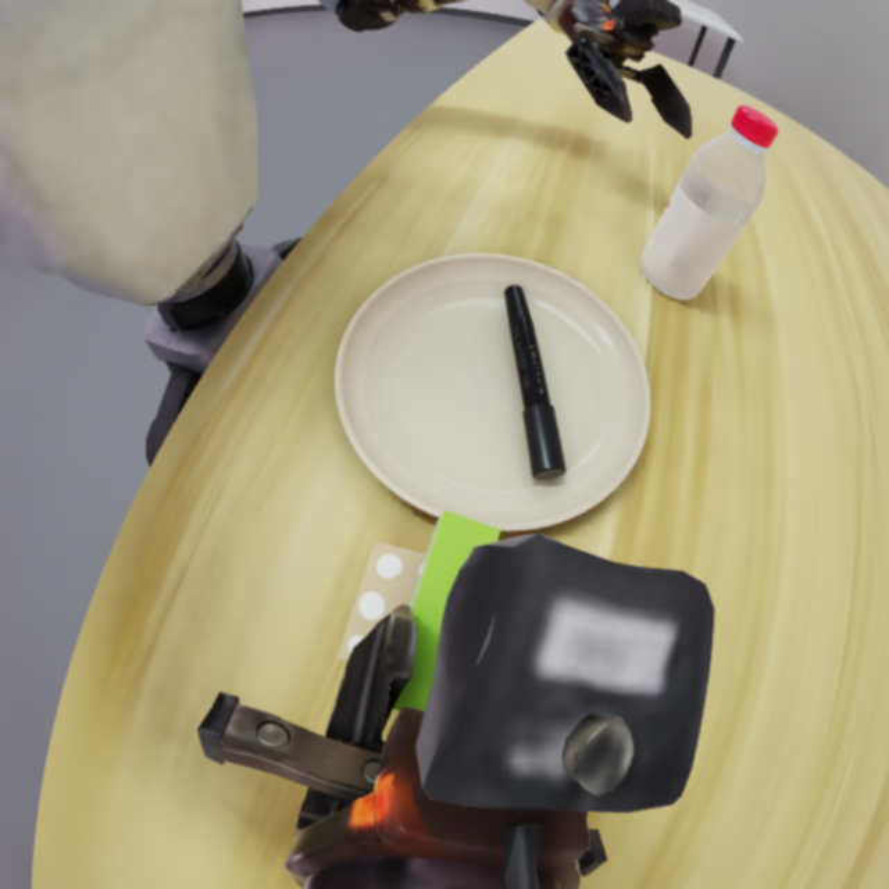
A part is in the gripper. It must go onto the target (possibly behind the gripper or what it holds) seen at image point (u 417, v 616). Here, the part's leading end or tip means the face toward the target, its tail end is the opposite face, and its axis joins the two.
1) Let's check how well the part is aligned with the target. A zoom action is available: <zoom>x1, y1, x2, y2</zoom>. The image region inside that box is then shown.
<zoom>280, 490, 560, 770</zoom>
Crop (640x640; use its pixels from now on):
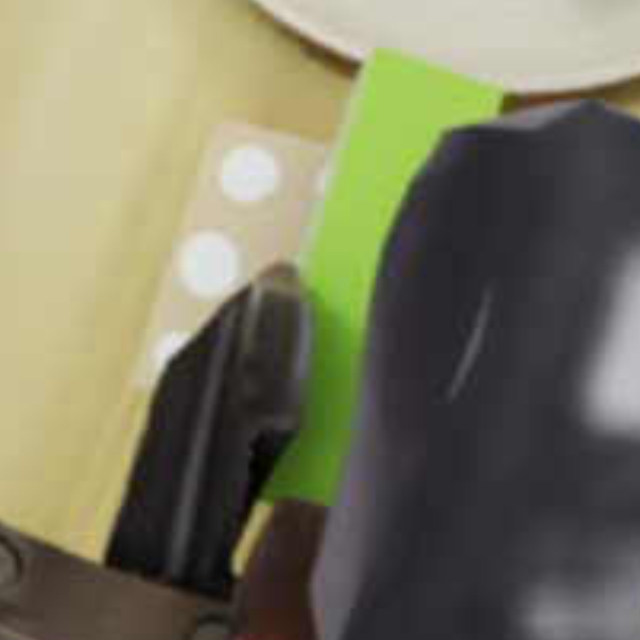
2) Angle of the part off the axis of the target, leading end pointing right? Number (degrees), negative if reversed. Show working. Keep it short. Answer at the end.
Leading end at (361, 290)
10 mm back along its center line: (374, 286)
If it were straight, that would be at (363, 290)
The difference has a component of 10.6 px right
At about 6.65 px/mm, that's 10.6 / 6.65 = 1.6 mm
Its tail end leans asin(1.6 / 10) = 9° that way, so its leading end points left
Answer: -9
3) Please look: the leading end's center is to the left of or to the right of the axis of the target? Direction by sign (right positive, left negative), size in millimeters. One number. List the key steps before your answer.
Leading end at (361, 290), target at (313, 289)
Gap along the axis ≈ 20.2 mm
Pushed straight on, it lands at (358, 290)
Its miss has a component of 45.0 px right
Scale that way ≈ 5.58 px/mm
Offset = 45.0 / 5.58 = 8.1 mm
Answer: 8.1
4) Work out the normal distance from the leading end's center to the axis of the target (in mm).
8.1
